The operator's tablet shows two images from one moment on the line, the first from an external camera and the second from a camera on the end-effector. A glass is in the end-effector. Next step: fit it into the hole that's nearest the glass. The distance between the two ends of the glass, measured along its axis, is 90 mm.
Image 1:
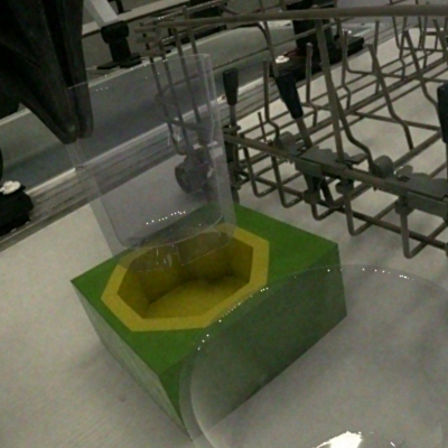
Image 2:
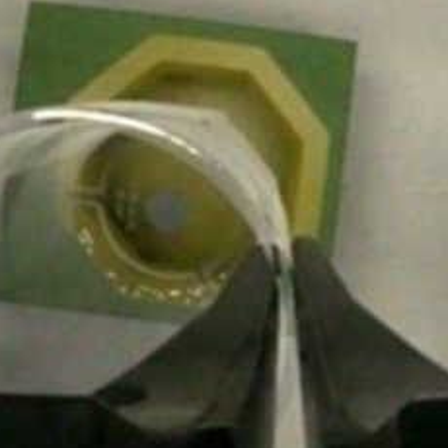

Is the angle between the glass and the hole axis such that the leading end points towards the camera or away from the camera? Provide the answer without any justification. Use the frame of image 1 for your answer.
Towards
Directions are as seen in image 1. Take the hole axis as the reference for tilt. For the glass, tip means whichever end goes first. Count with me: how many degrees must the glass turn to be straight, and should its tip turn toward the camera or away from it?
14.5 degrees, away from the camera.
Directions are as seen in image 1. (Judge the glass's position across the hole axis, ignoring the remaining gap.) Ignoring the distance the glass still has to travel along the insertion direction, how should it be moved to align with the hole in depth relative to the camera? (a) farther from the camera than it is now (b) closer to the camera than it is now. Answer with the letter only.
b
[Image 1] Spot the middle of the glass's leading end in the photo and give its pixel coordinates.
[176, 245]
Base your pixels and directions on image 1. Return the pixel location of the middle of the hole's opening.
[185, 271]
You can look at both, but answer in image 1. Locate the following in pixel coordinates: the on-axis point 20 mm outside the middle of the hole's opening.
[174, 239]
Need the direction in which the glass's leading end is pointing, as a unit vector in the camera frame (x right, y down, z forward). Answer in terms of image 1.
[0.25, 0.96, 0.11]
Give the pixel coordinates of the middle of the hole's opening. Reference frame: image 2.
[191, 172]
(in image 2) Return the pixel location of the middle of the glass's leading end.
[171, 205]
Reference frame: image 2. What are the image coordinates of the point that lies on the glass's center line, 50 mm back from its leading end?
[131, 259]
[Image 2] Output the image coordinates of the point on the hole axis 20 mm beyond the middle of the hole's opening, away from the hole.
[190, 173]
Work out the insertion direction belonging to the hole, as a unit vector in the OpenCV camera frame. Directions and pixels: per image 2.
[-0.13, -0.02, 0.99]
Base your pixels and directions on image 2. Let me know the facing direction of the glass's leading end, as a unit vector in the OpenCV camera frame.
[0.03, -0.22, 0.97]
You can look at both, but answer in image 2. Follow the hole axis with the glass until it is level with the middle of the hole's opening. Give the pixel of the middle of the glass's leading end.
[172, 204]
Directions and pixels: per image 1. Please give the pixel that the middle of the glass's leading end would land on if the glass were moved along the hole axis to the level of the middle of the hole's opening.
[181, 259]
